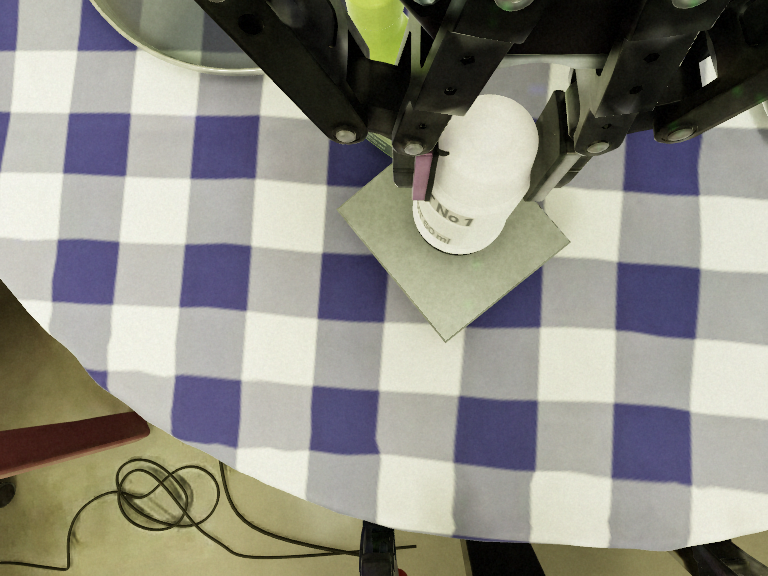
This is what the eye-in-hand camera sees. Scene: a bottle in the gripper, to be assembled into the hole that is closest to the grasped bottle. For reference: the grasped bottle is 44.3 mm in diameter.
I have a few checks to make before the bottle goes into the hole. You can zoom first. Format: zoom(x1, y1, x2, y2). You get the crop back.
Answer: zoom(370, 90, 560, 280)
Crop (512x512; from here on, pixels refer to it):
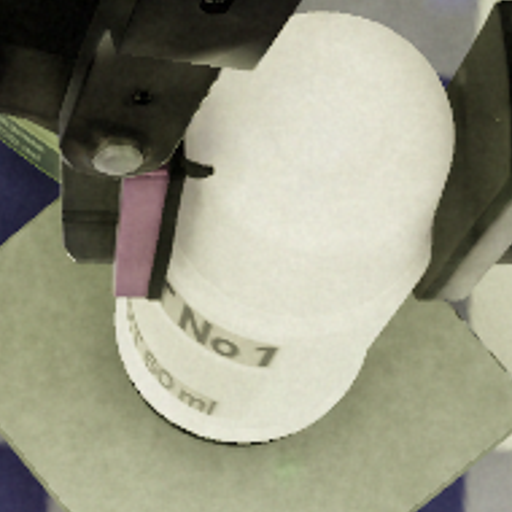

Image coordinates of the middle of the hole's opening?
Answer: (238, 326)

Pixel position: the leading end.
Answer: (240, 320)

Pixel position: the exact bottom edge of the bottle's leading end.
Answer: (243, 443)

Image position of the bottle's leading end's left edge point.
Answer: (115, 320)

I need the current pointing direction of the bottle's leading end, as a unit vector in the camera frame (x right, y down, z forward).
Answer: [0.03, 0.15, 0.99]

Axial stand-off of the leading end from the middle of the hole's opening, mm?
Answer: Can't tell exactly from nearly end-on: probably 8 to 31 mm. A look from the side would settle it.

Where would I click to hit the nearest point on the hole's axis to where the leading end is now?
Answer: (245, 310)

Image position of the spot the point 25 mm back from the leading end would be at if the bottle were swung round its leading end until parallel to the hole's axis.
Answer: (255, 284)

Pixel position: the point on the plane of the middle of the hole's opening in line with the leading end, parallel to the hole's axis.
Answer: (234, 336)

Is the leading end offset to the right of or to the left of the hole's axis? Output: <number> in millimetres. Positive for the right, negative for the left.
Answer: -1

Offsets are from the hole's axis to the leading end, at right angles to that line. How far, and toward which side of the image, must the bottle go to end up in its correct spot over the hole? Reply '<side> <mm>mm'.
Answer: right 1mm

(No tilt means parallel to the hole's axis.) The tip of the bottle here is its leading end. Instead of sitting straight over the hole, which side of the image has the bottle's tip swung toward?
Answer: Left

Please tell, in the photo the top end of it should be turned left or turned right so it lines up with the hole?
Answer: left

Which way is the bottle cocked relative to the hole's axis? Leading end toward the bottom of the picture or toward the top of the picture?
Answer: Down

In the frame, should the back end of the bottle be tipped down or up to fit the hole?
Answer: down

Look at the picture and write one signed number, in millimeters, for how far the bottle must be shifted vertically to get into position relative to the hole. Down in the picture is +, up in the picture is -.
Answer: -2 mm
